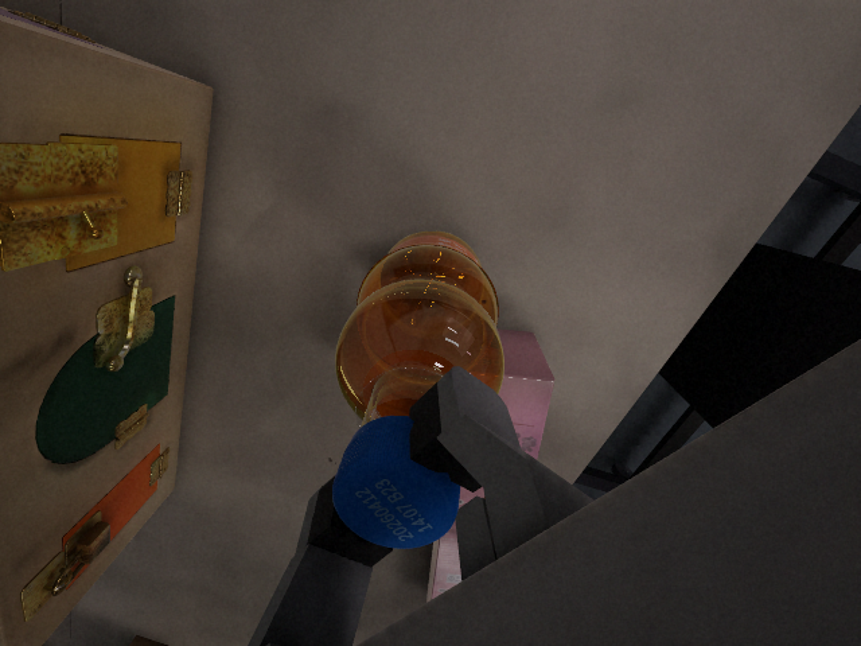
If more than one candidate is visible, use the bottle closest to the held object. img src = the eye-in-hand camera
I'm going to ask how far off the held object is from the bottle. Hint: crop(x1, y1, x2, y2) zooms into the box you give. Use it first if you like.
crop(320, 330, 550, 560)
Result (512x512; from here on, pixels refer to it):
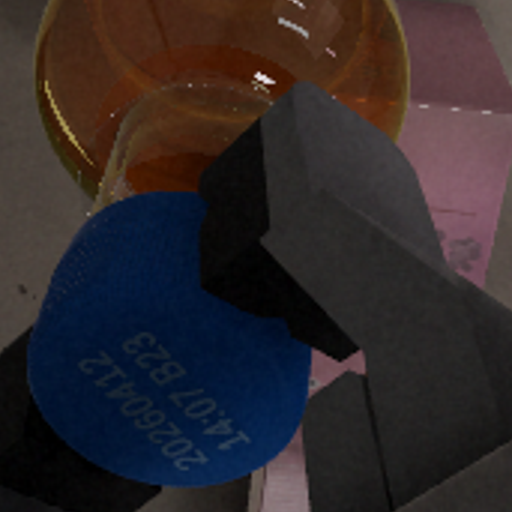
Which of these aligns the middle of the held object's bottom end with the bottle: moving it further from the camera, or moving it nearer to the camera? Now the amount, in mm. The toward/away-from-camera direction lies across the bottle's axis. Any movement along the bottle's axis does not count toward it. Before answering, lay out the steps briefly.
Leading end at (186, 290), bottle at (201, 211)
Gap along the axis ≈ 11.3 mm
Pushed straight on, it lands at (197, 223)
Its miss has a component of 12.1 px further from the camera
Scale that way ≈ 6.54 px/mm
Offset = 12.1 / 6.54 = 1.9 mm
Answer: nearer, 1.9 mm
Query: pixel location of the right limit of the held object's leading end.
(311, 314)
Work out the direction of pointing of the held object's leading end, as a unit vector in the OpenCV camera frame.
[0.11, -0.39, 0.91]
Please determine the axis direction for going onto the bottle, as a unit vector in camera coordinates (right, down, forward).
[0.05, -0.40, 0.92]
